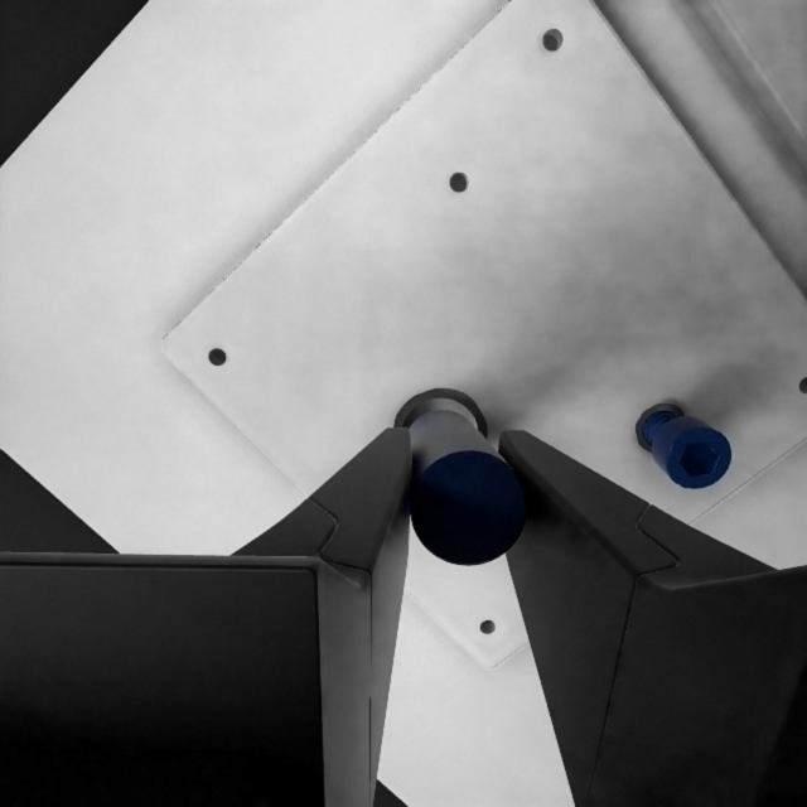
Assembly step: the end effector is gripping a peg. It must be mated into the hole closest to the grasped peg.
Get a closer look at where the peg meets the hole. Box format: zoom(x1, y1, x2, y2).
zoom(320, 320, 660, 660)
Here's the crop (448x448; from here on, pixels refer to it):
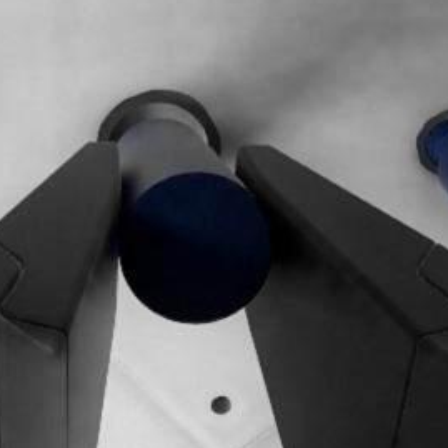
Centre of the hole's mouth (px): (157, 151)
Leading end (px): (160, 167)
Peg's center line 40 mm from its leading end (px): (187, 228)
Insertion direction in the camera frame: [0.00, -0.28, 0.96]
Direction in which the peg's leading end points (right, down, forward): [-0.02, -0.11, 0.99]
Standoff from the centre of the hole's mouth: 7.1 mm
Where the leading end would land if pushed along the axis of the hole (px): (158, 153)
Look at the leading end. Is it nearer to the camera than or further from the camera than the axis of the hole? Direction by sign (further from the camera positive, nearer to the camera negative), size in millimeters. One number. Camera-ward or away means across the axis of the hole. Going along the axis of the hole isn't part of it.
0.2
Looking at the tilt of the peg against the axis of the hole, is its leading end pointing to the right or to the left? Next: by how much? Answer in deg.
Left, 3°
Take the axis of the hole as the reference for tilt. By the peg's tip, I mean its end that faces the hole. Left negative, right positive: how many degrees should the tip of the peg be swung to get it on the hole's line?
3°
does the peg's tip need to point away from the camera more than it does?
no
